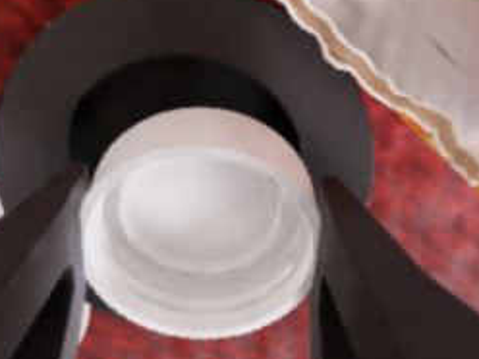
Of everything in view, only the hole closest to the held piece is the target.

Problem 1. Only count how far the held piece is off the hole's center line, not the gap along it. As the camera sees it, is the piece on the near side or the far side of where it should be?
the far side
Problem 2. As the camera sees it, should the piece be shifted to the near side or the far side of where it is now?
the near side
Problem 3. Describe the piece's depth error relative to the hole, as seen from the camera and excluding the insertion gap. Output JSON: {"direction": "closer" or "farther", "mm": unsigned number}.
{"direction": "farther", "mm": 2.5}
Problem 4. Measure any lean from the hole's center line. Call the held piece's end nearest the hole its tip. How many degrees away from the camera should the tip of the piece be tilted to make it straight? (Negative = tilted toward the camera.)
9°
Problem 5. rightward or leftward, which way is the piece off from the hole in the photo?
rightward
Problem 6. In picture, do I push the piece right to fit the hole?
No
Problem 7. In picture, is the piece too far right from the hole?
Yes
